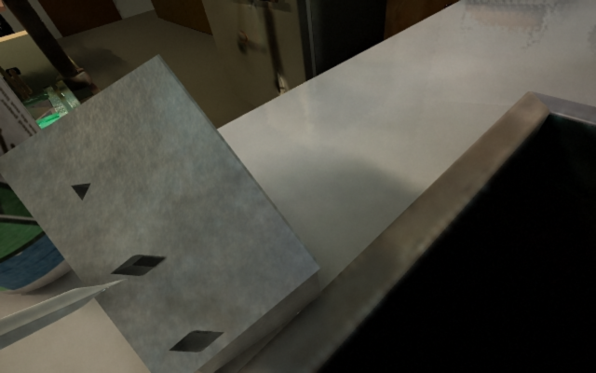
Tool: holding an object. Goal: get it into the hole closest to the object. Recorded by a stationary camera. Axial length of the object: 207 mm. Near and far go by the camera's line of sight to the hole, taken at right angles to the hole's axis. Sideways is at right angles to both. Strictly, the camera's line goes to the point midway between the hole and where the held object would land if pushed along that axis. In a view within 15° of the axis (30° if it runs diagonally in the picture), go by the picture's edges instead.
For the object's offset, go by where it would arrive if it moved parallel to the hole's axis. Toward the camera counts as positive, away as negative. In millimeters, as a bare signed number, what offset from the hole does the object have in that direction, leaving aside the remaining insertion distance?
-7.1
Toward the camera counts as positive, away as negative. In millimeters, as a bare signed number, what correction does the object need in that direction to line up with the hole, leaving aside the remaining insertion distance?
7.1
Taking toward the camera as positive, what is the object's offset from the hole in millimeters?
-7.1 mm
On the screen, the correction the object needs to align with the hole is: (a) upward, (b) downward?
(a) upward
